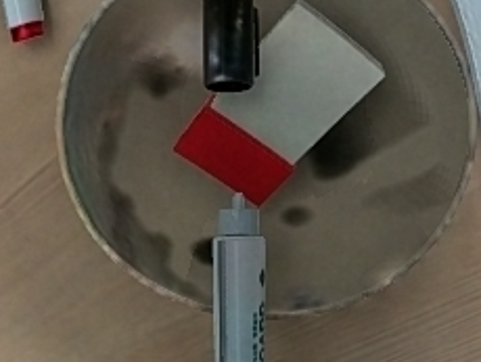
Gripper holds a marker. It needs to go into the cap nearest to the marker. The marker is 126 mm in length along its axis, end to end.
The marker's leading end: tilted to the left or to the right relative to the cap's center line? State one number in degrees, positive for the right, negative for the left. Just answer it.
0
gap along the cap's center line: 33 mm
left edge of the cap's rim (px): (206, 87)
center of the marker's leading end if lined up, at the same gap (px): (230, 193)
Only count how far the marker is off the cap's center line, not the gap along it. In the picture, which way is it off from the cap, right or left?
right
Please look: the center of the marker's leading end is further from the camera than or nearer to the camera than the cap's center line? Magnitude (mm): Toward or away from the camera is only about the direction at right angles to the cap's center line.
Hard to tell from this view: probably between 3 mm nearer and 7 mm further. I'd look again from closer, or from another side.
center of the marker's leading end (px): (238, 192)
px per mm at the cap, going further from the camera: 0.9
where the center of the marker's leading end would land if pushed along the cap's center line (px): (237, 85)
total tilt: 4°
